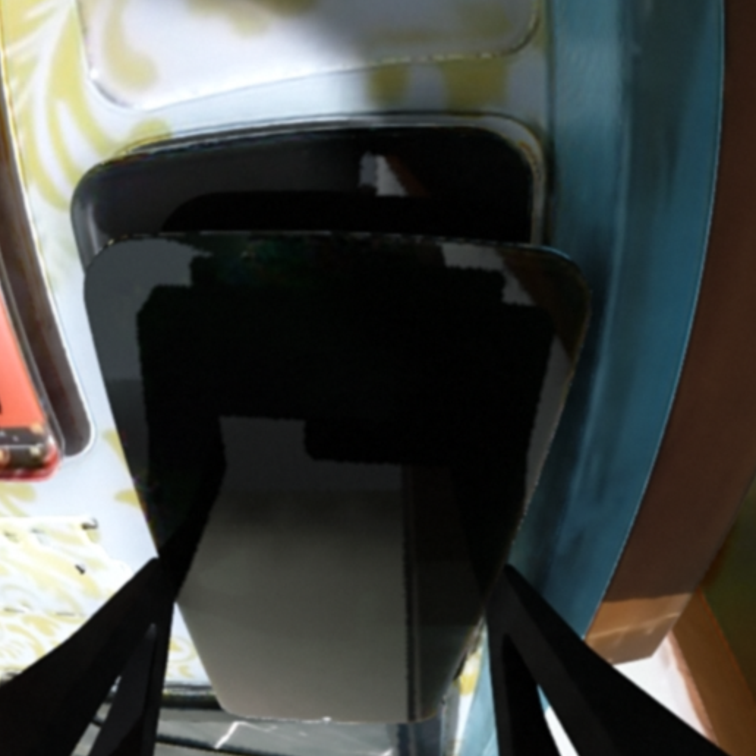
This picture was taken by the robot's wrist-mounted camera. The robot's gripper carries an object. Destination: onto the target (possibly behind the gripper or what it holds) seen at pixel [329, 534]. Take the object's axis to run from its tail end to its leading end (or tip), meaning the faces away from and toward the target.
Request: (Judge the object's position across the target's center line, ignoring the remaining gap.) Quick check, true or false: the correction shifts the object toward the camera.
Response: True

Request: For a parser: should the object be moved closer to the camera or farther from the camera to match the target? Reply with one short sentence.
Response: It should be moved closer to the camera.

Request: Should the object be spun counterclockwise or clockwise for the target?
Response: Counterclockwise

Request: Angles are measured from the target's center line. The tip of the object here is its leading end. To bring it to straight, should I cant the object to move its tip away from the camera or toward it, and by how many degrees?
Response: Tip away from the camera, 2.9°

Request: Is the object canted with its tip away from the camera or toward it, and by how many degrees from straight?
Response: Tip toward the camera, 2.9°

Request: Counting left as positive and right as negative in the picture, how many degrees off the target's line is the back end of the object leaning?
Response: 1.6°

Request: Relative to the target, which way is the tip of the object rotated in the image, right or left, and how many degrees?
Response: Right, 1.6 degrees
